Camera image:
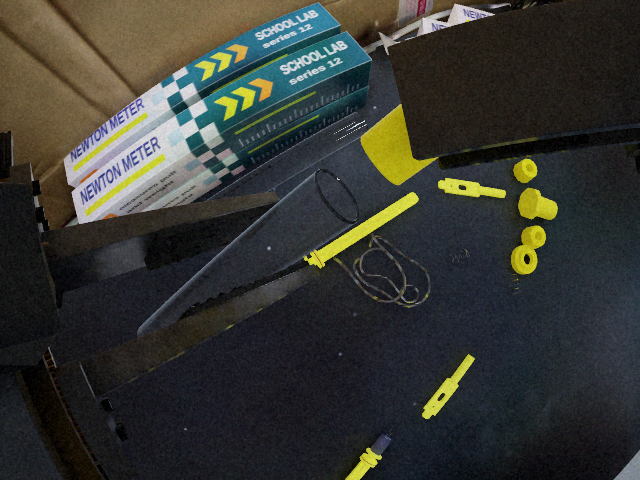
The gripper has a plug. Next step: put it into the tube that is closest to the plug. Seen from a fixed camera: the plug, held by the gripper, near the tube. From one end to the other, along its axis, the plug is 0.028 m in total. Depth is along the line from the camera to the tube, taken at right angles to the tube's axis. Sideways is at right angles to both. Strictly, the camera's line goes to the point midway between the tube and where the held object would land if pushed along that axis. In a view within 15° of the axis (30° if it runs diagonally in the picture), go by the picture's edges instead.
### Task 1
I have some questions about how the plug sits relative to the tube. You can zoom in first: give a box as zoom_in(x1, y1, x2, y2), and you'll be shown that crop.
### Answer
zoom_in(290, 80, 450, 240)
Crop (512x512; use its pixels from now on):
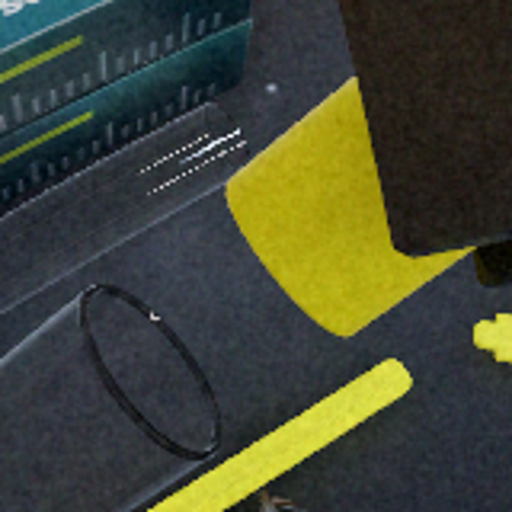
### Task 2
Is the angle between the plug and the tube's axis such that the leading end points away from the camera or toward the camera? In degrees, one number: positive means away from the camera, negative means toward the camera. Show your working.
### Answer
If it were straight, the plug would be seen about 77° from end-on
It's seen about 76° from end-on
Its back end leans 77 - 76 = 1° toward the camera, so its leading end points away from the camera
Answer: 1
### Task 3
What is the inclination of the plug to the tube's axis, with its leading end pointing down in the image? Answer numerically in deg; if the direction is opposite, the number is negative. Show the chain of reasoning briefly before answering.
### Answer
Leading end at (288, 258)
10 mm back along its center line: (384, 185)
If it were straight, that would be at (387, 187)
The difference has a component of 3.6 px up in the image
At about 12.78 px/mm, that's 3.6 / 12.78 = 0.3 mm
Its back end leans asin(0.3 / 10) = 2° that way, so its leading end points down in the image
Answer: 2
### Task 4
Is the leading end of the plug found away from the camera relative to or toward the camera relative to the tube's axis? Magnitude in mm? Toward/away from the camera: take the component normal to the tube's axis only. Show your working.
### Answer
Leading end at (288, 258), tube at (156, 368)
Gap along the axis ≈ 16.4 mm
Pushed straight in, it lands at (140, 367)
Its miss has a component of 12.3 px toward the camera
Scale that way ≈ 4.44 px/mm
Offset = 12.3 / 4.44 = 2.8 mm
Answer: 2.8 mm toward
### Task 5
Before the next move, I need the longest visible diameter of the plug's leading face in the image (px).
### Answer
198
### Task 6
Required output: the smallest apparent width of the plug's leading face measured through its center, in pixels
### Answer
46
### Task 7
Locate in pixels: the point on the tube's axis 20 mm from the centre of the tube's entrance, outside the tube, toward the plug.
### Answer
(335, 238)
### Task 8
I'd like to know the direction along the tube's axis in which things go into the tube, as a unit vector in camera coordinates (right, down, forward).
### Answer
[-0.72, 0.48, 0.50]
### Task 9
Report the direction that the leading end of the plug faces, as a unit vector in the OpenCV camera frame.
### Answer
[-0.70, 0.51, 0.51]
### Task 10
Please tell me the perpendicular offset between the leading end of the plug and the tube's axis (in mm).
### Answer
2.9
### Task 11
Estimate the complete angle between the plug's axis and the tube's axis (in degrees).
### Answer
2
